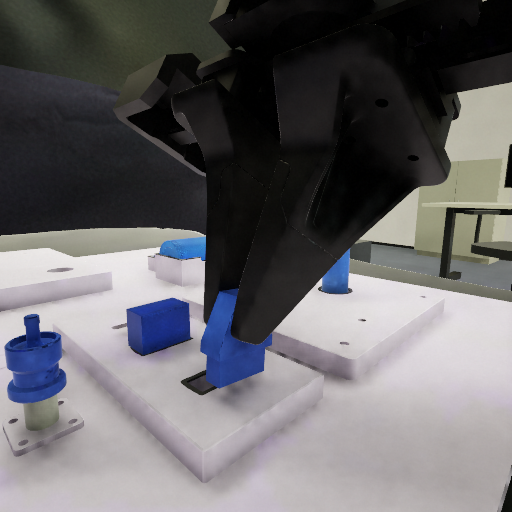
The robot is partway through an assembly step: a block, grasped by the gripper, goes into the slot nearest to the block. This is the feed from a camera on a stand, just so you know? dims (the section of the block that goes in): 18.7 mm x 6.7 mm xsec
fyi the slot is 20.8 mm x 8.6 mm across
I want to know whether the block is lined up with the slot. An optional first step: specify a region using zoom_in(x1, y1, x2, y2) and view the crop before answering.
zoom_in(150, 310, 310, 470)
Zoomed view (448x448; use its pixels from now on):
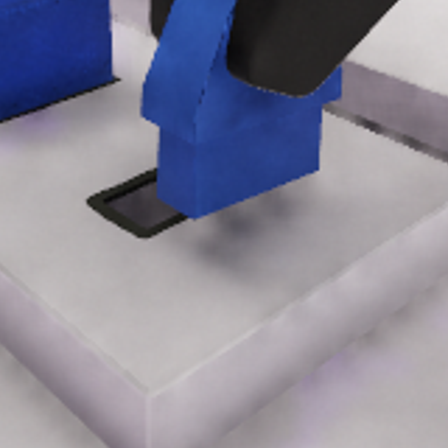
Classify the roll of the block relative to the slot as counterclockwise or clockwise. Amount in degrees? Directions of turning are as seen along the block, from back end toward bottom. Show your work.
Across its bottom, its midline runs from (173,208) to (299,160)
Matched to the slot, that would run from (174,209) to (299,160)
So it's rolled about 1° clockwise
So: Clockwise, 1°
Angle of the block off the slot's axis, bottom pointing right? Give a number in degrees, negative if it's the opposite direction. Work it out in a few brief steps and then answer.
Bottom at (240,183)
10 mm back along its center line: (245,95)
If it were straight, that would be at (240,98)
The difference has a component of 5.1 px right
At about 9.19 px/mm, that's 5.1 / 9.19 = 0.6 mm
Its back end leans asin(0.6 / 10) = 3° that way, so its bottom points left
So: -3
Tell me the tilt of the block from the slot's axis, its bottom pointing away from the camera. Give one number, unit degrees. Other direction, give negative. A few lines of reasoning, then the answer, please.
If it were straight, the block would be seen about 61° from end-on
It's seen about 64° from end-on
Its back end leans 64 - 61 = 3° away from the camera, so its bottom points toward the camera
So: -3
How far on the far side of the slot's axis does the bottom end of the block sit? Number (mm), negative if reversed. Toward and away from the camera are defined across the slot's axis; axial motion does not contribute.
-7.7
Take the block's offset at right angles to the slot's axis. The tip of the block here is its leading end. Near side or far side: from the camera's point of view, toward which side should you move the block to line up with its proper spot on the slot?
Far side
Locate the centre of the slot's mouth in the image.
(194,180)
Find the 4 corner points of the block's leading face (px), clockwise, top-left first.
(154,197), (280,151), (320,170), (193,221)
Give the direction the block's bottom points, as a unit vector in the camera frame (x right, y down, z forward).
[-0.05, 0.99, 0.11]
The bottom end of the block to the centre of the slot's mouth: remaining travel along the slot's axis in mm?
3.8 mm
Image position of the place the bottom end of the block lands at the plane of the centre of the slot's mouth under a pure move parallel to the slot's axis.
(240,214)
